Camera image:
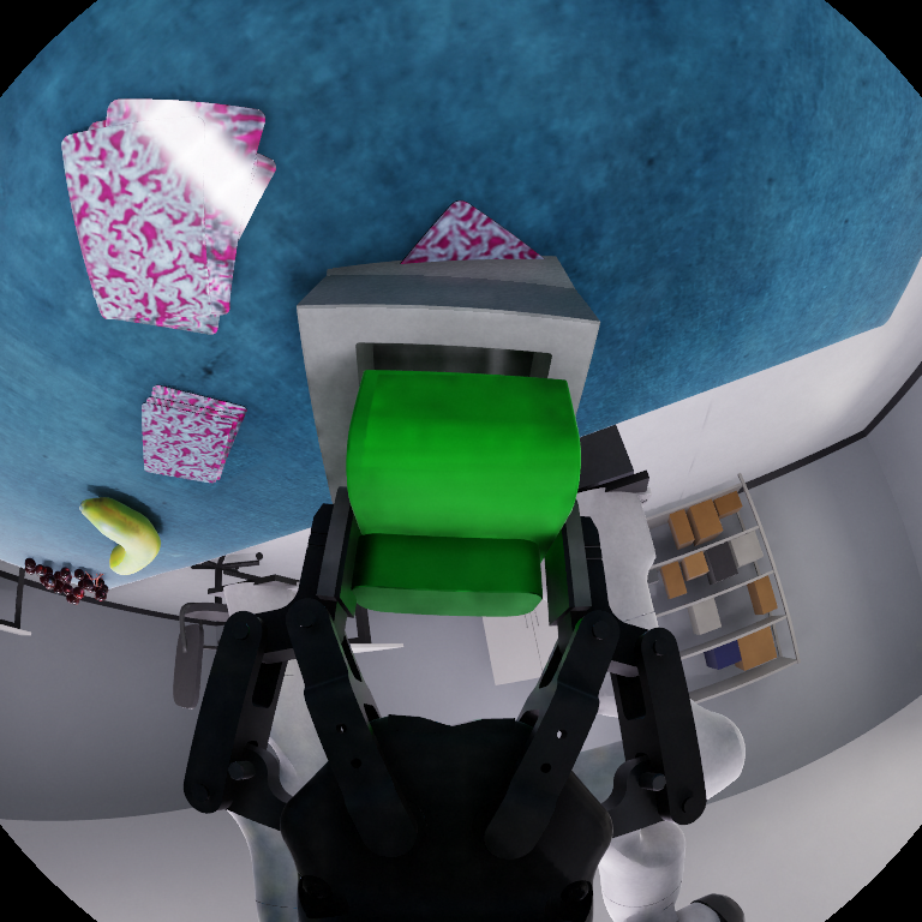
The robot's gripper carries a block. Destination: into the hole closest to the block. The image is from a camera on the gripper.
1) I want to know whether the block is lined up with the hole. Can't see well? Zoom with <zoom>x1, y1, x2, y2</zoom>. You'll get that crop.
<zoom>250, 250, 640, 640</zoom>
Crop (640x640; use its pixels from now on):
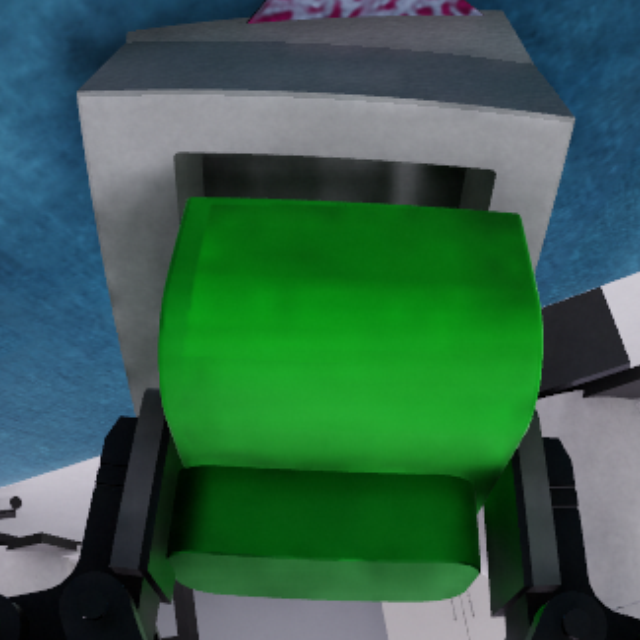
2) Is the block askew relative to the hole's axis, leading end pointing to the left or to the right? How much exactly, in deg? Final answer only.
right, 1°
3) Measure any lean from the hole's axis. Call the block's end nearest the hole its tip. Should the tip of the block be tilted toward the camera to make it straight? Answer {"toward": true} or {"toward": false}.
{"toward": false}
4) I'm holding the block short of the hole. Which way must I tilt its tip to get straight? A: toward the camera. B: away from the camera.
B
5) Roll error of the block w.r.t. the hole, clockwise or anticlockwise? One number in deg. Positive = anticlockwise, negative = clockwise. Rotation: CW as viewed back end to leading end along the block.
1
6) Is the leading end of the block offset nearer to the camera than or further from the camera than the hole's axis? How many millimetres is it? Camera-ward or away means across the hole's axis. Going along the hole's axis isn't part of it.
0 mm
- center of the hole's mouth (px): (327, 291)
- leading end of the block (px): (346, 311)
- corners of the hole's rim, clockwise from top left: (173, 152), (497, 170), (445, 400), (197, 388)
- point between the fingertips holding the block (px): (340, 427)
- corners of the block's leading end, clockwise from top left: (186, 195), (522, 211), (459, 394), (219, 384)
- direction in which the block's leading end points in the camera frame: [0.02, -0.81, 0.59]
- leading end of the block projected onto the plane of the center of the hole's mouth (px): (346, 290)
